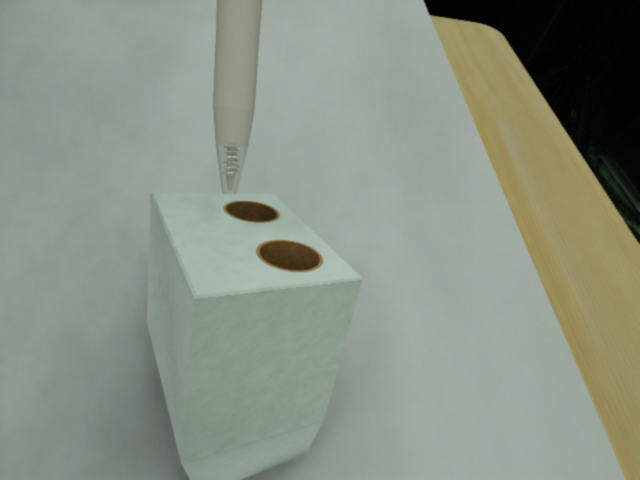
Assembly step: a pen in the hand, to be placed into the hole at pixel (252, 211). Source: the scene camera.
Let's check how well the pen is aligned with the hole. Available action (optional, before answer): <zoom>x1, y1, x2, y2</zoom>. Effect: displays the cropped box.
<zoom>90, 80, 310, 300</zoom>
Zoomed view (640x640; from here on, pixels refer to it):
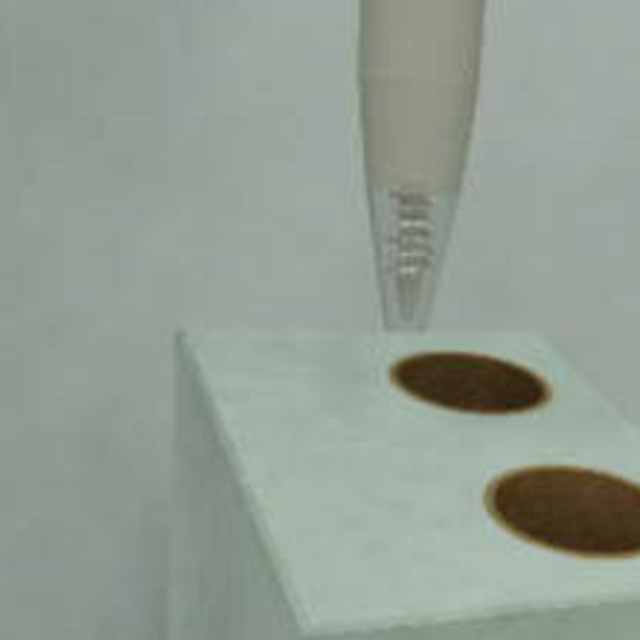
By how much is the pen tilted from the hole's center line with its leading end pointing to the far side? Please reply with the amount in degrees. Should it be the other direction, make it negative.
-9
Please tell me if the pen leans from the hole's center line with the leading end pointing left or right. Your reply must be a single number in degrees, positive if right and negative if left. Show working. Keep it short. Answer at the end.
Leading end at (405, 333)
20 mm back along its center line: (417, 95)
If it were straight, that would be at (431, 100)
The difference has a component of 15.3 px left
At about 12.61 px/mm, that's 15.3 / 12.61 = 1.2 mm
Its tail end leans asin(1.2 / 20) = 3° that way, so its leading end points right
So: 3
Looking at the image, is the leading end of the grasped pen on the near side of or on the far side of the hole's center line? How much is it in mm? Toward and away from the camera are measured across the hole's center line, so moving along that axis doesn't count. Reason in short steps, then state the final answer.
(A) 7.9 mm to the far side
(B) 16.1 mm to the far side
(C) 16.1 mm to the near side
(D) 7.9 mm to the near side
Leading end at (405, 333), hole at (471, 381)
Gap along the axis ≈ 6.8 mm
Pushed straight in, it lands at (398, 404)
Its miss has a component of 32.2 px to the near side
Scale that way ≈ 4.09 px/mm
Offset = 32.2 / 4.09 = 7.9 mm
So: D
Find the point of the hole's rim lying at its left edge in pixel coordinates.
(396, 371)
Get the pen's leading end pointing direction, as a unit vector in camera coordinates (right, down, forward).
[-0.11, 0.96, 0.27]
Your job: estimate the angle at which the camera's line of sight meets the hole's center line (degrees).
68
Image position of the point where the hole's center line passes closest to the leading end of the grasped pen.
(480, 315)
